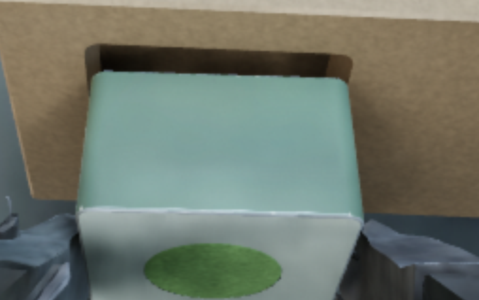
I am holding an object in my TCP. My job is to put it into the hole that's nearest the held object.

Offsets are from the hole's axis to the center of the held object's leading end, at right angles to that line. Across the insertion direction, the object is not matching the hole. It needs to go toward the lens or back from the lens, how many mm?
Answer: Toward the lens, 4 mm.

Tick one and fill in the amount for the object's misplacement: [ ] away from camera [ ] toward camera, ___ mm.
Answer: Away from camera, 4 mm
